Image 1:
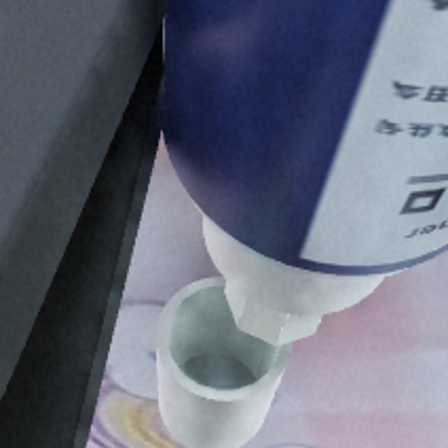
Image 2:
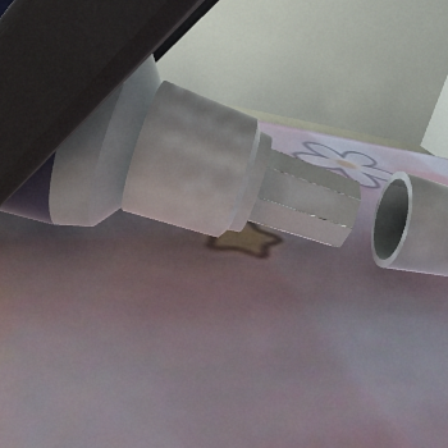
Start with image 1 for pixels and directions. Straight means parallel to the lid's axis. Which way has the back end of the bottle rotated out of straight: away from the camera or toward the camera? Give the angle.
Toward the camera, 7°
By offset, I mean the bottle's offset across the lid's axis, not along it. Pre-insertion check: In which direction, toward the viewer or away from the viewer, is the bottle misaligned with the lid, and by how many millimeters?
Away from the viewer, 4.1 mm
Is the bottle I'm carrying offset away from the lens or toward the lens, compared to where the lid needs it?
It's offset away from the lens.
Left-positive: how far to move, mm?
5.7 mm
